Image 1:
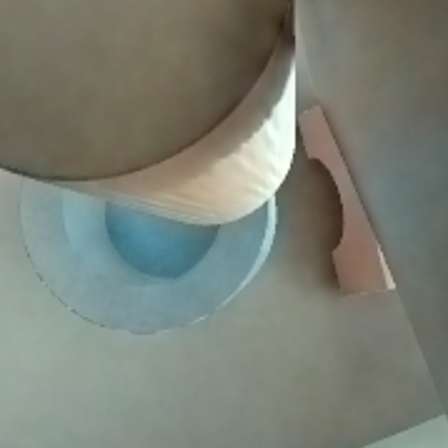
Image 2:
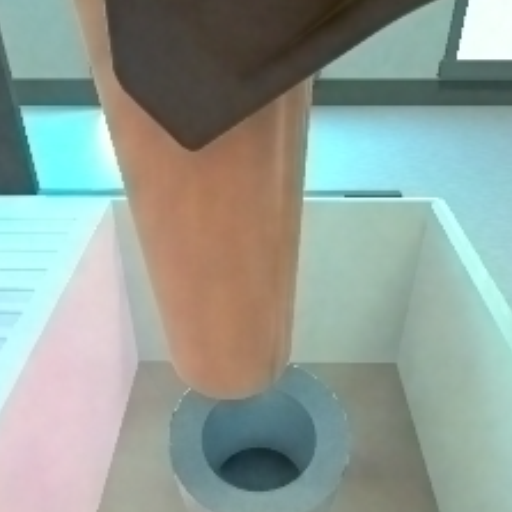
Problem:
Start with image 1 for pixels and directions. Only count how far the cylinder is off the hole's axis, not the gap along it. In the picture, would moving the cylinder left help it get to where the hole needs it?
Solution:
Yes
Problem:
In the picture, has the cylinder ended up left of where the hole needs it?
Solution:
No
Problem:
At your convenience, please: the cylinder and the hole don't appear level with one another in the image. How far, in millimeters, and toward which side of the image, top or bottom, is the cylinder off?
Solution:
Toward the top, 10 mm
